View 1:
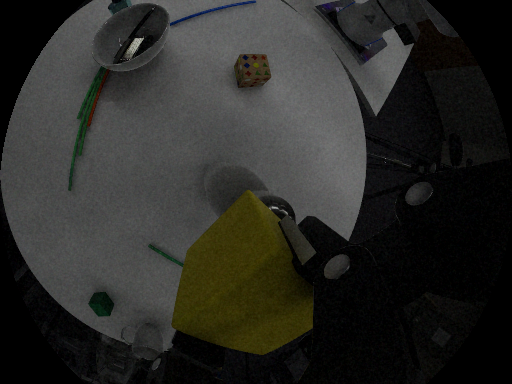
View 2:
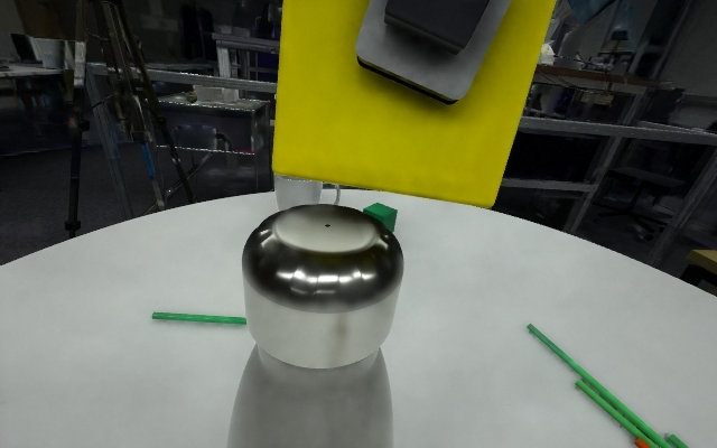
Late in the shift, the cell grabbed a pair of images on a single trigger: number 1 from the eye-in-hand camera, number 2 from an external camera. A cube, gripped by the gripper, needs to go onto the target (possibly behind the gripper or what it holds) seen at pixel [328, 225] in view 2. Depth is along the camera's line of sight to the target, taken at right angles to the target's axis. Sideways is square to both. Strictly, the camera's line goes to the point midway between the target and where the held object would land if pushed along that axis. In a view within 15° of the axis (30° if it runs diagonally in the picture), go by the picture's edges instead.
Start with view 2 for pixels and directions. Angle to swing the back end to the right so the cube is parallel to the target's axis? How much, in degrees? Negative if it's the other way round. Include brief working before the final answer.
Leading end at (379, 174)
20 mm back along its center line: (392, 101)
If it were straight, that would be at (389, 101)
The difference has a component of 3.2 px to the right
At about 3.75 px/mm, that's 3.2 / 3.75 = 0.9 mm
Its back end leans asin(0.9 / 20) = 3° that way, so its leading end points to the left
So: -3
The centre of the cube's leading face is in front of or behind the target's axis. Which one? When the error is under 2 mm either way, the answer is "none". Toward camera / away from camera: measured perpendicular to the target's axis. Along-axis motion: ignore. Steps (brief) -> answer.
View 2: leading end at (379, 174), target at (328, 225)
View 1: leading end at (247, 247), target at (272, 231)
Let g be the gap along the axis, d the offset away from view 2's camera, and s the offset to the right in view 2
s ≈ 12.4 mm
In view 2 it looks 15.9 mm out along the axis: 0.88 g + 0.47 d - 0.04 s = 15.9
In view 1 it looks 16.8 mm across the axis (down is positive): 1.0 d + 0.07 s = 16.8
Solving: g = 10.1 mm, d = 15.9 mm
So: Behind
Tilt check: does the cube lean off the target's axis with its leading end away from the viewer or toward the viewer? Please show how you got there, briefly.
If it were straight, the cube would be seen about 72° from end-on
It's seen about 82° from end-on
Its back end leans 82 - 72 = 10° away from the viewer, so its leading end points toward the viewer
So: Toward
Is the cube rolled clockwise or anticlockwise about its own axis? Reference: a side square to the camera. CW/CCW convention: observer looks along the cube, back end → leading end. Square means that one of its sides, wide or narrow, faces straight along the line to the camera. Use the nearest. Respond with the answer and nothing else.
Anticlockwise
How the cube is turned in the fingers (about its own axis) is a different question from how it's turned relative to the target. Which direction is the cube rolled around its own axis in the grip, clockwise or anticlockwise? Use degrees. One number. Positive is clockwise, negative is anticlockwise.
-2
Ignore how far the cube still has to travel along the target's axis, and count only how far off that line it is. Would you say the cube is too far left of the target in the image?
No
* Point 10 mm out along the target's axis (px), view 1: (279, 237)
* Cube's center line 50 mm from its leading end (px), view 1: (268, 323)
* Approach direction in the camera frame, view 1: [-0.32, -0.20, 0.93]
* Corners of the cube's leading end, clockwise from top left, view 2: (269, 174), (311, 153), (442, 174), (494, 210)
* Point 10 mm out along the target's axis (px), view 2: (330, 189)
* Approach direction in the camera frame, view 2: [-0.11, 0.88, 0.46]
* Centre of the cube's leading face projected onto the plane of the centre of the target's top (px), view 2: (374, 206)
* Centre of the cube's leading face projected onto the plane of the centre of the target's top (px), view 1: (242, 239)
